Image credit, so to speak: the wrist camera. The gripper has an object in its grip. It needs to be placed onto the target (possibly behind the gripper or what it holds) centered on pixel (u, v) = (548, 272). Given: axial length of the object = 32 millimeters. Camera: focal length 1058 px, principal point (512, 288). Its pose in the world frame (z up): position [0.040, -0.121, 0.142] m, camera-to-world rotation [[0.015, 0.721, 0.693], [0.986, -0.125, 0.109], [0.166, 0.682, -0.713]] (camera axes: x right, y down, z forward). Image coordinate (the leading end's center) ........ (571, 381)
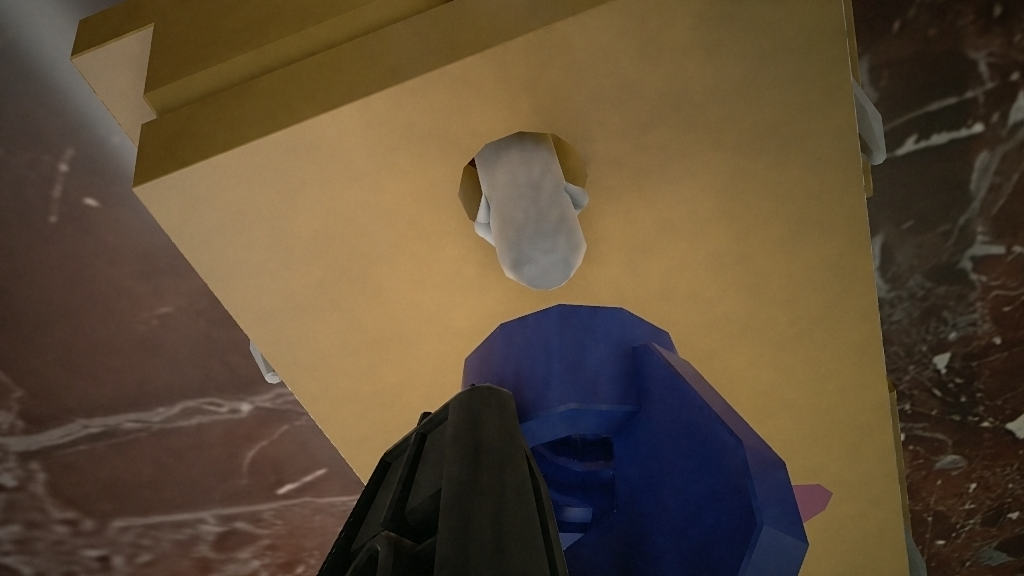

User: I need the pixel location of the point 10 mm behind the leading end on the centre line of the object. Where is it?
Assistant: (581, 465)
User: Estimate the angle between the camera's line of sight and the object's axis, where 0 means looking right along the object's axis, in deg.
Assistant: 48.3
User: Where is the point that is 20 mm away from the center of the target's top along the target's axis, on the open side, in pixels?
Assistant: (591, 425)
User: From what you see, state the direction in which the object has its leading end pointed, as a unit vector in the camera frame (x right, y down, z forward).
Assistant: [-0.04, -0.68, 0.73]
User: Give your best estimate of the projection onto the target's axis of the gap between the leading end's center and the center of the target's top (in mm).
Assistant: 12
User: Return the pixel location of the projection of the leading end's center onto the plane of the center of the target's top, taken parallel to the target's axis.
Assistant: (547, 294)
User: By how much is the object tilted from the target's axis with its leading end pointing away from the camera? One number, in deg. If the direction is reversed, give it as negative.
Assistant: 2.3
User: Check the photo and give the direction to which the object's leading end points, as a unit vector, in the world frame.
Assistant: [0.02, 0.12, -0.99]
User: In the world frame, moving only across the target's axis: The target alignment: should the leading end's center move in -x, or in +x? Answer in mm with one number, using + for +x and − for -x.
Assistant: -3
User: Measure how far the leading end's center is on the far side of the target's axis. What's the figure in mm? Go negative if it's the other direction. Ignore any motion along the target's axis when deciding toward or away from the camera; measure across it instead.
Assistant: 3
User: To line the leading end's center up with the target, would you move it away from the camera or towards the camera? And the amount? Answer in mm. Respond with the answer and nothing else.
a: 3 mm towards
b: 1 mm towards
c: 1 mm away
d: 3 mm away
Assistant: a
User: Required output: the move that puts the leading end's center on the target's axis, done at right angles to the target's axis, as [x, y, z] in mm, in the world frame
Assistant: [-3.0, 0.0, 0.0]
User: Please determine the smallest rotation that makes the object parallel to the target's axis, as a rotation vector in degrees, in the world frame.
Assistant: [-7, 1, 0]
